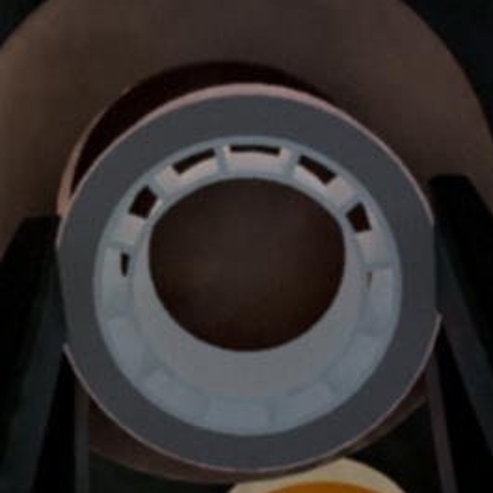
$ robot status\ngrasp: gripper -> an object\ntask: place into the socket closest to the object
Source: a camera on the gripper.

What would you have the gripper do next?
Shift the object 3.4 mm left and 1.8 mm up in the image. Then slide it straight in.
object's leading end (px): (246, 257)
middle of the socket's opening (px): (221, 228)
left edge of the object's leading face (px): (75, 256)
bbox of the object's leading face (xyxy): [76, 84, 418, 418]
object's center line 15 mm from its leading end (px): (246, 285)
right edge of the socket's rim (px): (388, 229)
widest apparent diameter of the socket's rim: 332 px
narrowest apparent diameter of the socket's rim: 324 px
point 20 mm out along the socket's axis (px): (218, 261)
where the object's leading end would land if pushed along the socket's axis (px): (246, 241)
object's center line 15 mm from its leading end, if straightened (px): (247, 286)
